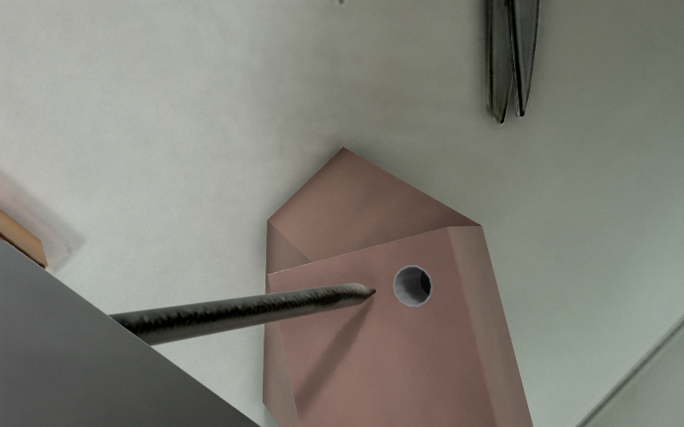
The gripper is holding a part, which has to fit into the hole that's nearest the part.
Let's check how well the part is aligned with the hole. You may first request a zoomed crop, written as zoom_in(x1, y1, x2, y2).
zoom_in(270, 200, 450, 380)
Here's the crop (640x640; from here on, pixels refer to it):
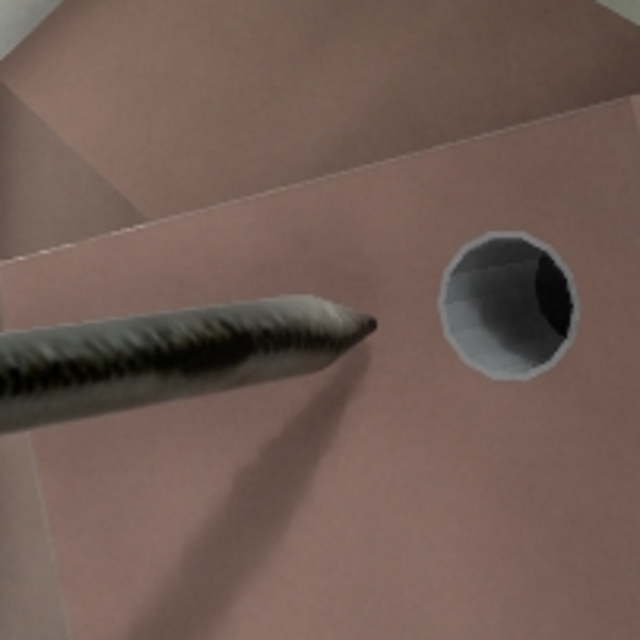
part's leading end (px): [370, 323]
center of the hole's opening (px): [507, 305]
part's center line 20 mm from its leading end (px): [201, 351]
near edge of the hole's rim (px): [570, 291]
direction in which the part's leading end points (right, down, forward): [0.48, 0.03, 0.88]
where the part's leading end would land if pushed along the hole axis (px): [384, 320]

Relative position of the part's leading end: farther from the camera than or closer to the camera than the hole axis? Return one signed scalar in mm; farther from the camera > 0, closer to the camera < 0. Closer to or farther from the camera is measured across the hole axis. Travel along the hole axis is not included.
8.0

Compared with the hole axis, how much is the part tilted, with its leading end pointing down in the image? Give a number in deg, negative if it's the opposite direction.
1.3
